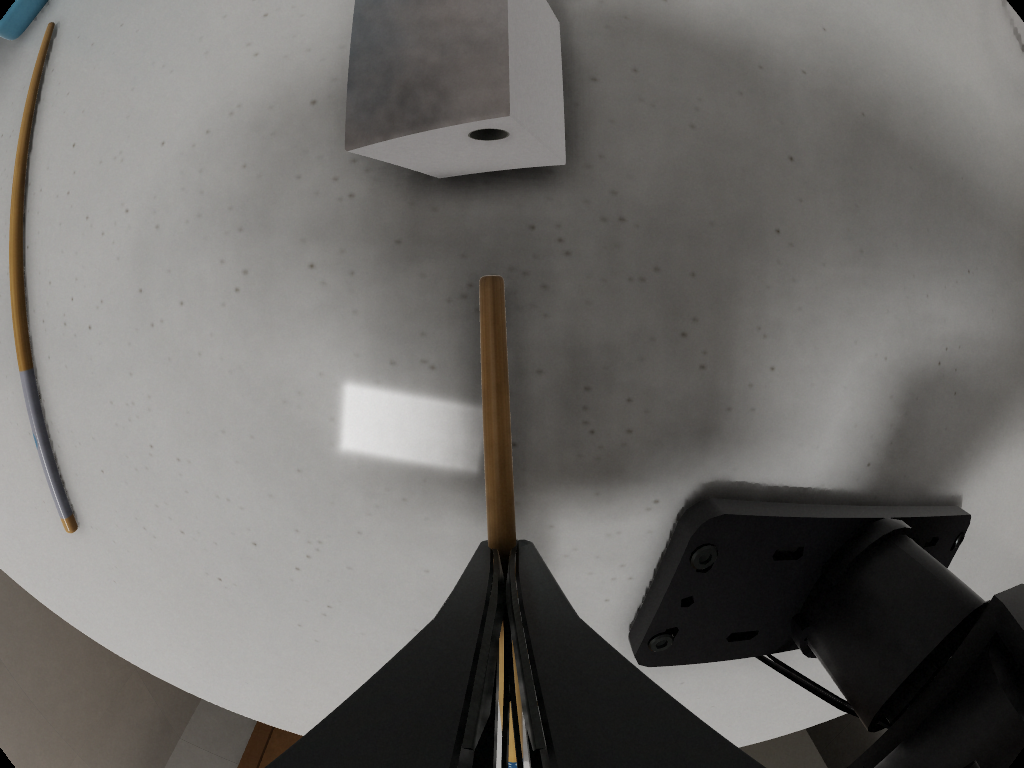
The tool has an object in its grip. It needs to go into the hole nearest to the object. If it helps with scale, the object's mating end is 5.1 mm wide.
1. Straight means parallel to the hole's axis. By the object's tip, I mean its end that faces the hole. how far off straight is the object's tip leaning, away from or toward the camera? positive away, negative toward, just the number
-2°
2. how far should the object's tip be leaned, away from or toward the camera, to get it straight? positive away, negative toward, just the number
+2°
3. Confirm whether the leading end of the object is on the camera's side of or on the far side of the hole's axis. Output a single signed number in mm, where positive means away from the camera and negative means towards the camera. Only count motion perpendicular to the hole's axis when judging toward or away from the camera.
-2.1
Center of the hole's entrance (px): (488, 134)
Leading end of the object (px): (491, 275)
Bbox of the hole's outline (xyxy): [469, 129, 507, 140]
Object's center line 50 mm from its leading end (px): (501, 526)
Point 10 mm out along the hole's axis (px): (489, 188)
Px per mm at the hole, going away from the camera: 1.7
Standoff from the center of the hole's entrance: 25.3 mm
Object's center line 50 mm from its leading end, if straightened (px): (499, 532)
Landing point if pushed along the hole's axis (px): (488, 131)
